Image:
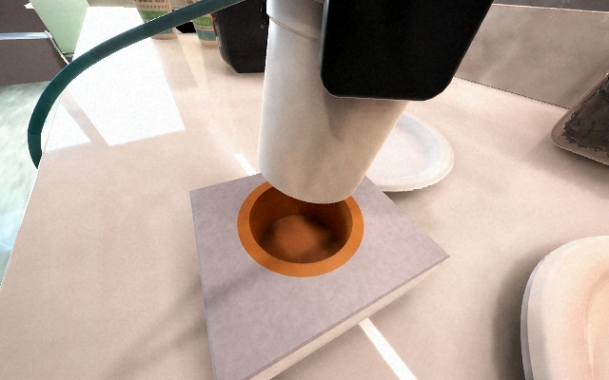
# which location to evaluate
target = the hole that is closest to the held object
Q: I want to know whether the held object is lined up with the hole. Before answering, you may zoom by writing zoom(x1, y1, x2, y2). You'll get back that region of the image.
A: zoom(120, 100, 390, 370)
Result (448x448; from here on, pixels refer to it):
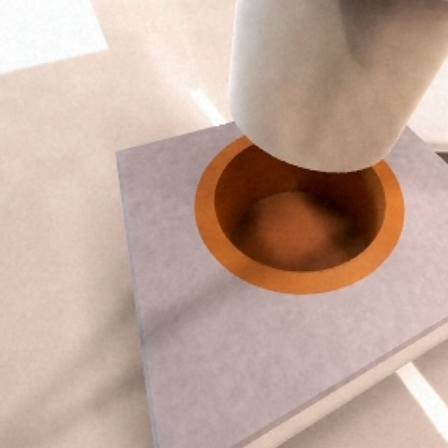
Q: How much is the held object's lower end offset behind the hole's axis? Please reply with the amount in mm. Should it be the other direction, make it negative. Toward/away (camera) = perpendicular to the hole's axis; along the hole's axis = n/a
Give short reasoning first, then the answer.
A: Bottom at [313, 110], hole at [301, 190]
Gap along the axis ≈ 19.6 mm
Pushed straight in, it lands at [308, 168]
Its miss has a component of 22.8 px away from the viewer
Scale that way ≈ 2.96 px/mm
Offset = 22.8 / 2.96 = 7.7 mm
So: 7.7
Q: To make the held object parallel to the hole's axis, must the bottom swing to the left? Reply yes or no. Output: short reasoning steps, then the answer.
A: Bottom at [313, 110]
20 mm back along its center line: [341, 26]
If it were straight, that would be at [321, 23]
The difference has a component of 20.2 px to the right
At about 5.45 px/mm, that's 20.2 / 5.45 = 3.7 mm
Its rear end leans asin(3.7 / 20) = 11° that way, so its bottom points to the left
So: no
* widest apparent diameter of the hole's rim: 171 px
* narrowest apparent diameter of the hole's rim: 137 px
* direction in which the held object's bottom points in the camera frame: [-0.24, 0.69, 0.69]
